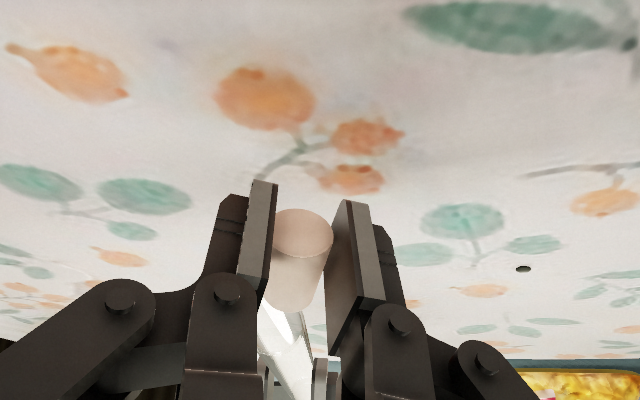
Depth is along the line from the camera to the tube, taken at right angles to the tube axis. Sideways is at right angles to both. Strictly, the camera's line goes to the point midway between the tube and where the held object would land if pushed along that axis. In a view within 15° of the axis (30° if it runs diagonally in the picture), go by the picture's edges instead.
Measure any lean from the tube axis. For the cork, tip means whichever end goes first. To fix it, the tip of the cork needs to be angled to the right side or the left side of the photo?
It needs to be angled to the right side.
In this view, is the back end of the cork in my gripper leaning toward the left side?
No
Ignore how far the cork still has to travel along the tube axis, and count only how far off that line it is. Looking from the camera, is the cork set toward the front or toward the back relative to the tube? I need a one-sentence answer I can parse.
It is set toward the back.
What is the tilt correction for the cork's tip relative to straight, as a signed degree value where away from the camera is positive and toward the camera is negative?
+17°
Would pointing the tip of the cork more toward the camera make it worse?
Yes
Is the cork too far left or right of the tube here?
right
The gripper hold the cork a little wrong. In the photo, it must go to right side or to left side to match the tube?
Left side
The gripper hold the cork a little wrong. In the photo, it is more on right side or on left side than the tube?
Right side
